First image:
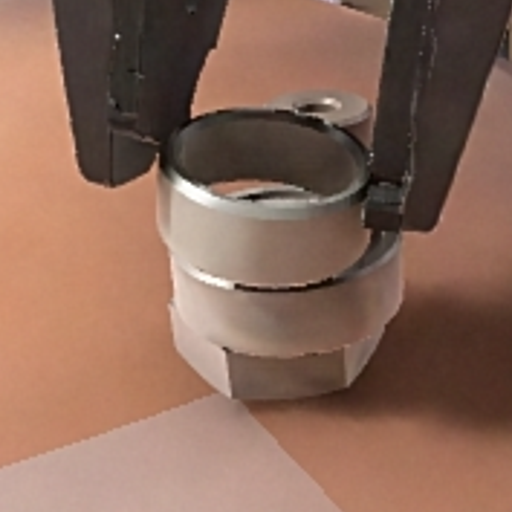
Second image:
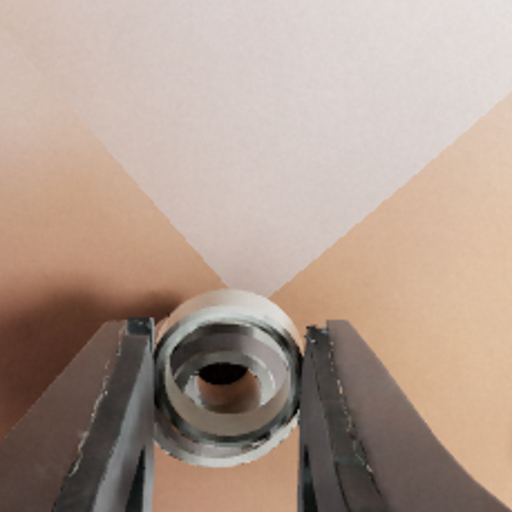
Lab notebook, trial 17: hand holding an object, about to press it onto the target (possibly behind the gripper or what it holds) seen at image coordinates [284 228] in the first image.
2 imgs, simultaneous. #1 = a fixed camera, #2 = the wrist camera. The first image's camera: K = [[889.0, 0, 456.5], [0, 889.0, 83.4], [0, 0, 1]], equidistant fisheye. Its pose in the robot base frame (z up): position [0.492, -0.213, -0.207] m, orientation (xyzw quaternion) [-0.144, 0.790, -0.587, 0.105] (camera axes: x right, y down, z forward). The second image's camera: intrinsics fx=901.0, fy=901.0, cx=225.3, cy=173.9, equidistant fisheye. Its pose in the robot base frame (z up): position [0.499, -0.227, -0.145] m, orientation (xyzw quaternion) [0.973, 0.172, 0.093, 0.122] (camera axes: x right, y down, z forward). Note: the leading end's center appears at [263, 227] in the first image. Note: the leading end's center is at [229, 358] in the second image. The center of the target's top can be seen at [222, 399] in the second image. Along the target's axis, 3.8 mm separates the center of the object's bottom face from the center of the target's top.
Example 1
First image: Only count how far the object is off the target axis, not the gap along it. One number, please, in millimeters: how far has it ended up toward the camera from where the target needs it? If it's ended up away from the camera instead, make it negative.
+7.4 mm
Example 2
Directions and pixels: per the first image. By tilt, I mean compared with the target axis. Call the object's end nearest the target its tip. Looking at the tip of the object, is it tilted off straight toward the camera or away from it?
Away
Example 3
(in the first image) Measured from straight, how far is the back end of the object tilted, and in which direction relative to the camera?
8°, toward the camera
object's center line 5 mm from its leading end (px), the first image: [267, 174]
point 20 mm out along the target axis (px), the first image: [271, 12]
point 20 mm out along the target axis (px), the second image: [248, 491]
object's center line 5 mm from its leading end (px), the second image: [227, 375]
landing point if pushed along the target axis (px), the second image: [224, 344]
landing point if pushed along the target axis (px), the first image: [267, 267]
